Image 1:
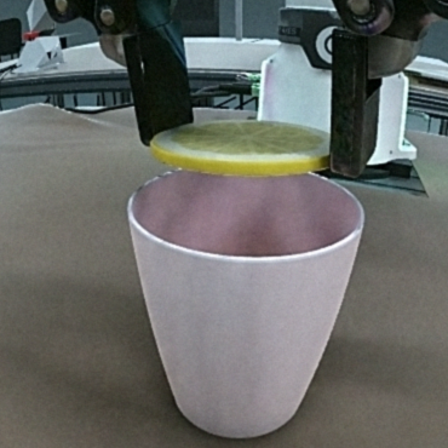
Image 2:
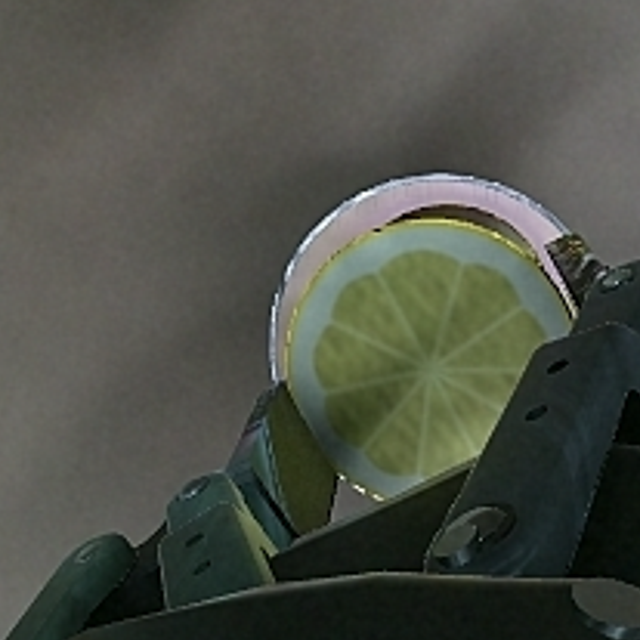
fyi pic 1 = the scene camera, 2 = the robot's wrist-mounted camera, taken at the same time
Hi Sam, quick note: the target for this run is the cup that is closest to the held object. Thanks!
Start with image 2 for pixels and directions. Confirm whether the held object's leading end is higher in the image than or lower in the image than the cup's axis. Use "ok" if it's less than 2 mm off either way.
ok
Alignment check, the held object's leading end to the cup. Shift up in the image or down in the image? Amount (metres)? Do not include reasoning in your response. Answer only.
0.0003 m down
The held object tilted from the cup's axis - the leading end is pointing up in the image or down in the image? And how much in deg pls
1 degree down
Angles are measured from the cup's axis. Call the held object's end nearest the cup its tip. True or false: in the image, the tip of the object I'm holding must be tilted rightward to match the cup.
False
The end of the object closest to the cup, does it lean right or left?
It leans right.
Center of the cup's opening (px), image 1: (246, 199)
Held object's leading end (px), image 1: (247, 148)
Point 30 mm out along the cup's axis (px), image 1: (248, 105)
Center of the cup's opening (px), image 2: (440, 350)
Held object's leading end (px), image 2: (432, 366)
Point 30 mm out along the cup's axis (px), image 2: (432, 384)
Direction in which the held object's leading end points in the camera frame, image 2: [0.17, -0.09, 0.98]
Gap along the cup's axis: 0.0165 m
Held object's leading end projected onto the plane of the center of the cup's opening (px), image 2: (436, 348)
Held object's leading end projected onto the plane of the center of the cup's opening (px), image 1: (245, 198)
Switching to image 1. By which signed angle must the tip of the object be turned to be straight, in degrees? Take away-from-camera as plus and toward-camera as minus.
+3°
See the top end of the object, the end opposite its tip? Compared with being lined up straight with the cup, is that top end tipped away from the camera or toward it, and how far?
Away from the camera, 3 degrees.
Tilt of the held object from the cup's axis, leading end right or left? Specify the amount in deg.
1 degree right
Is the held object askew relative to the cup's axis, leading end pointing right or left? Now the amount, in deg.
1 degree right
